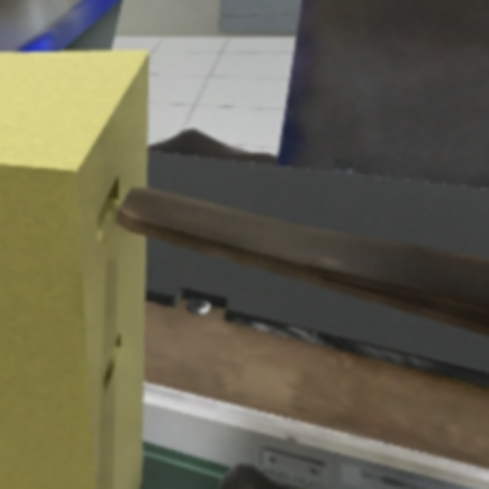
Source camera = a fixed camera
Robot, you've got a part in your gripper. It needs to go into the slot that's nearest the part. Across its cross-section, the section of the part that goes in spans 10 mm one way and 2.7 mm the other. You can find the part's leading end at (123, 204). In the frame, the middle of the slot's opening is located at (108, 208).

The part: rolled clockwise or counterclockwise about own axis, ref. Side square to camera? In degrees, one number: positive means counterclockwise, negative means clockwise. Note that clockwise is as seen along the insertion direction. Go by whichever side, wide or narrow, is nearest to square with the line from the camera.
28

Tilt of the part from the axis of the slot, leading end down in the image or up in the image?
Up

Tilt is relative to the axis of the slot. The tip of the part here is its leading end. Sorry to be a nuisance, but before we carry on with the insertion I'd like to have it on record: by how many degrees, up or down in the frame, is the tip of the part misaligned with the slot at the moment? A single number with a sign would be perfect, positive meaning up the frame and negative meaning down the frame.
+7°

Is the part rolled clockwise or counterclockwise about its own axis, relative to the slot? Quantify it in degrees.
Clockwise, 7°

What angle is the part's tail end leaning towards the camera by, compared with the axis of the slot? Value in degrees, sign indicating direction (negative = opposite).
-2

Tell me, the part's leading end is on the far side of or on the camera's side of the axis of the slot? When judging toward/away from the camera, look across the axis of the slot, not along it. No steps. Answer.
Far side

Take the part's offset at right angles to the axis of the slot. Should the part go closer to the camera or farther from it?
Closer

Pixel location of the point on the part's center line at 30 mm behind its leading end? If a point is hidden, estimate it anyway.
(378, 264)

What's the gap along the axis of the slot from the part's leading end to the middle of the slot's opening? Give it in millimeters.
1.5 mm

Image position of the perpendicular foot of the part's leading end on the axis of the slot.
(119, 209)

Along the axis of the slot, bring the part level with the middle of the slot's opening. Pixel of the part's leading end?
(112, 203)
